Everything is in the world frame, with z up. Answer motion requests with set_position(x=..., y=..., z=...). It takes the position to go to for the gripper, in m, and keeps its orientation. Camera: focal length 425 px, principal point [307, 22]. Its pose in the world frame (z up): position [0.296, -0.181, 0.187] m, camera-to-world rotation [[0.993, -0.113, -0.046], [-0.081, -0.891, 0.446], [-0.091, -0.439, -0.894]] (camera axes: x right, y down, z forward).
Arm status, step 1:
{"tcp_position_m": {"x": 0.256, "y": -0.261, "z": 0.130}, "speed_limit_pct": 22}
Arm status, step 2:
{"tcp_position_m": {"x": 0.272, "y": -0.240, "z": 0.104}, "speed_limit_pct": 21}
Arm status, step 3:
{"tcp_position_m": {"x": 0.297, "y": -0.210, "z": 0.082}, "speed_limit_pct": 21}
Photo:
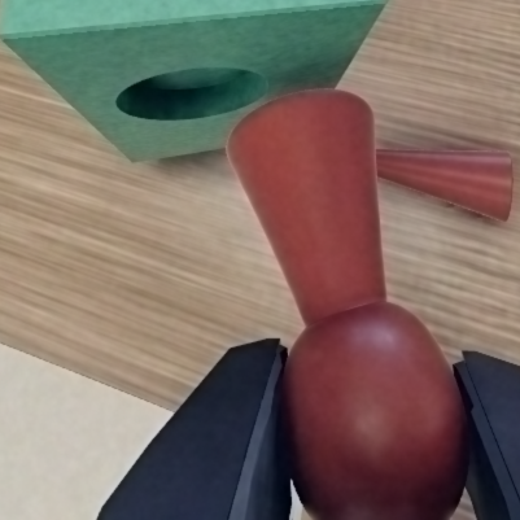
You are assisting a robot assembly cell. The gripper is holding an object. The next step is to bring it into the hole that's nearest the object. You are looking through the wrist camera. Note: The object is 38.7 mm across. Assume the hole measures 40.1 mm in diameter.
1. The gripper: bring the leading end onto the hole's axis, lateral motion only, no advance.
set_position(x=0.271, y=-0.213, z=0.083)
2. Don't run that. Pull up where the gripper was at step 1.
{"x": 0.256, "y": -0.261, "z": 0.130}
